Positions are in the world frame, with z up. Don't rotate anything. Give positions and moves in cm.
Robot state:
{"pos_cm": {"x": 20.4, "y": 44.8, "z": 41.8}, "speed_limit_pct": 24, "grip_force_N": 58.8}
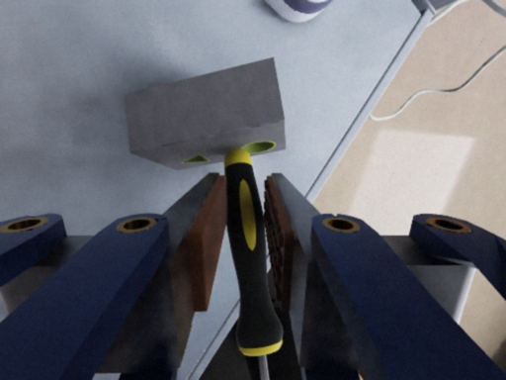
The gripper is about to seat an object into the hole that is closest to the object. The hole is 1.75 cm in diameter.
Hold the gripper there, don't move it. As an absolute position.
{"x": 20.4, "y": 44.8, "z": 41.8}
